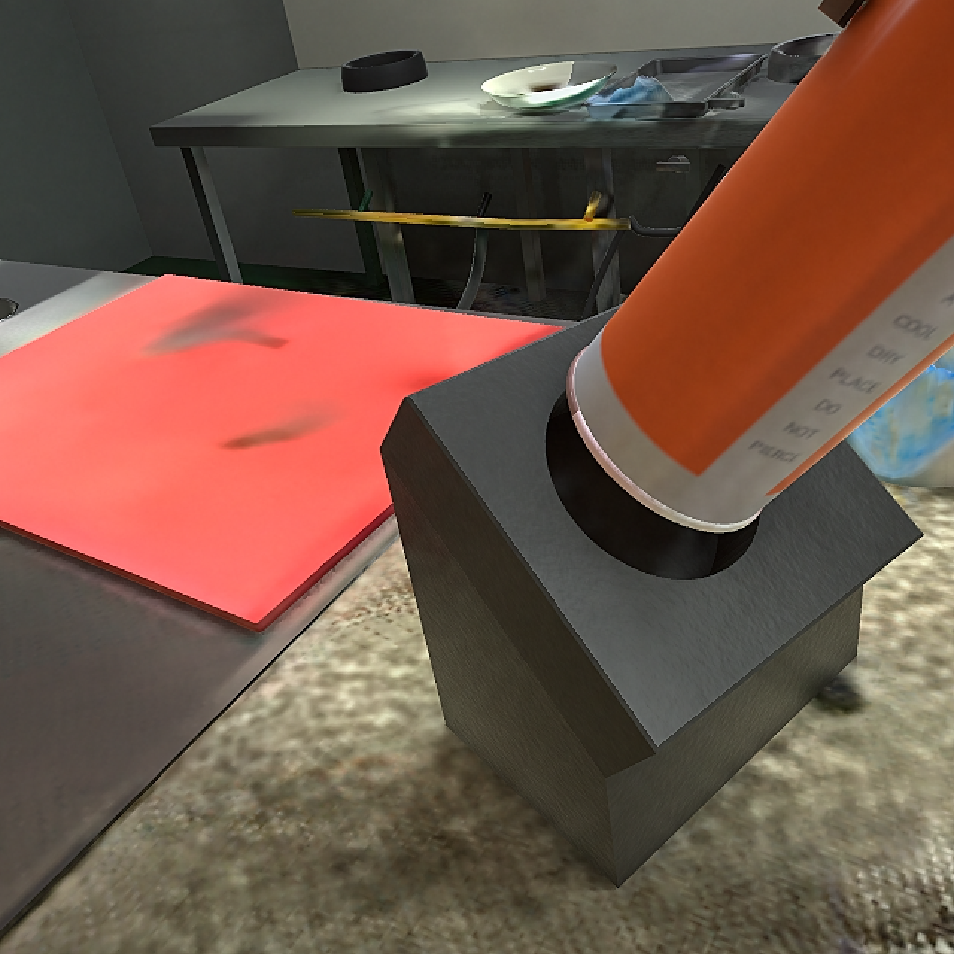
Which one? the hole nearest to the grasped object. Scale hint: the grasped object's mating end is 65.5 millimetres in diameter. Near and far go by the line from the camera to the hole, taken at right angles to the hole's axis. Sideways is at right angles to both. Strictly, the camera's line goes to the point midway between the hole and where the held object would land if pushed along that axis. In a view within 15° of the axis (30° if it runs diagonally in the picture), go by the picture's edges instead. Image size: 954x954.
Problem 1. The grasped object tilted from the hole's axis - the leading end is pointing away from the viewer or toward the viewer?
Toward
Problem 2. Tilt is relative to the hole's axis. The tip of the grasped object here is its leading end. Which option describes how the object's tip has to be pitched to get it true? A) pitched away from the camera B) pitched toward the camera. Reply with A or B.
A
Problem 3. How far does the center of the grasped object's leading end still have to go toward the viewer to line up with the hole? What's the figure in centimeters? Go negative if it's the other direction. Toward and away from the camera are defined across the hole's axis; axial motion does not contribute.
0.5
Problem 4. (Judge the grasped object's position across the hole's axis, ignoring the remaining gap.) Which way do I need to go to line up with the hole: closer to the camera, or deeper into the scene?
Closer to the camera.
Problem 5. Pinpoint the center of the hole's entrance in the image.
(656, 468)
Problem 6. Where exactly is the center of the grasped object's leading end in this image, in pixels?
(665, 434)
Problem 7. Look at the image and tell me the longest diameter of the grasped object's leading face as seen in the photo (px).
240
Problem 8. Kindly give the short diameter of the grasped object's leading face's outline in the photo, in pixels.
129
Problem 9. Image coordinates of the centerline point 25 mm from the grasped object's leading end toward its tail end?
(723, 375)
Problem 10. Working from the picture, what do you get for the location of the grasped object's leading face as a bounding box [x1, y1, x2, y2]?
[564, 345, 761, 534]
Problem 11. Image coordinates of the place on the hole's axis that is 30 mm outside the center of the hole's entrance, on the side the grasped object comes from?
(713, 411)
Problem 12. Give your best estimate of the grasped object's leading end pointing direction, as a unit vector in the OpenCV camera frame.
[-0.47, 0.59, 0.66]
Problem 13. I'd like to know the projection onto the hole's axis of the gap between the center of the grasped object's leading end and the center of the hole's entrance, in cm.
0.8
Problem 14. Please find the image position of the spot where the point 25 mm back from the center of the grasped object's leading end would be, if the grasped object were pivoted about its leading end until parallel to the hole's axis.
(714, 385)
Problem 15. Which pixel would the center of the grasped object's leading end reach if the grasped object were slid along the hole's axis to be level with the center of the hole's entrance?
(652, 448)
